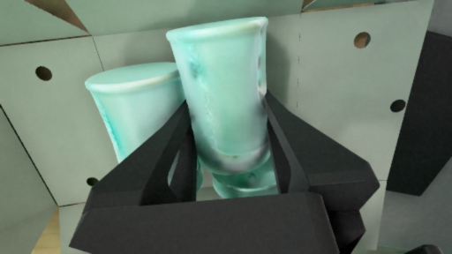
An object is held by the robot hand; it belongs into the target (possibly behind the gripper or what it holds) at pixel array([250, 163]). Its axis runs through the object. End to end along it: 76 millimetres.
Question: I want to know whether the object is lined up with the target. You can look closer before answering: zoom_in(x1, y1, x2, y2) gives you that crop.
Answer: zoom_in(110, 0, 350, 240)
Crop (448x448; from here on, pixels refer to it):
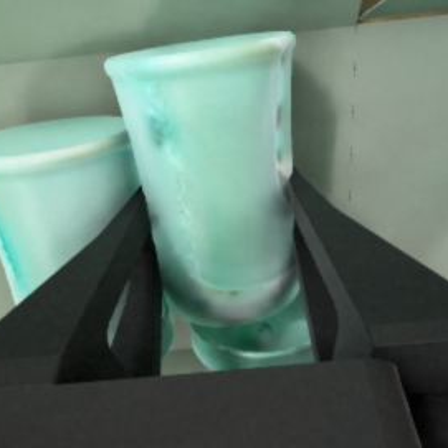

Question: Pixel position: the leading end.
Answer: (231, 283)

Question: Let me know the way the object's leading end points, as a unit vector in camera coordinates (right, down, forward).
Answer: [0.13, 0.88, 0.46]

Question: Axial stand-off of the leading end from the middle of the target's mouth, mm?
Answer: 8 mm

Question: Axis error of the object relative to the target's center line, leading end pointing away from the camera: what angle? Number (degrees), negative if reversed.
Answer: 1

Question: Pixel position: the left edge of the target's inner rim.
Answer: (192, 310)

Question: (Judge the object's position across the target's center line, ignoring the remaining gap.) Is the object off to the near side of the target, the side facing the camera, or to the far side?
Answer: far

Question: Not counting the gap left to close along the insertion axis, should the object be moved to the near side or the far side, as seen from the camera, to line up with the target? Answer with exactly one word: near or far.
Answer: near

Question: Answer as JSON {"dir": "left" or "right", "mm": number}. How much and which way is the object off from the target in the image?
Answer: {"dir": "left", "mm": 10}

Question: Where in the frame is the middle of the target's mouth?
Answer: (261, 304)

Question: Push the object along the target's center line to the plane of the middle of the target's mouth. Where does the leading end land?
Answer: (234, 302)

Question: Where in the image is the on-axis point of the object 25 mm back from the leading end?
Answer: (222, 218)

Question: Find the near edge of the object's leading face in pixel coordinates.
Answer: (233, 326)
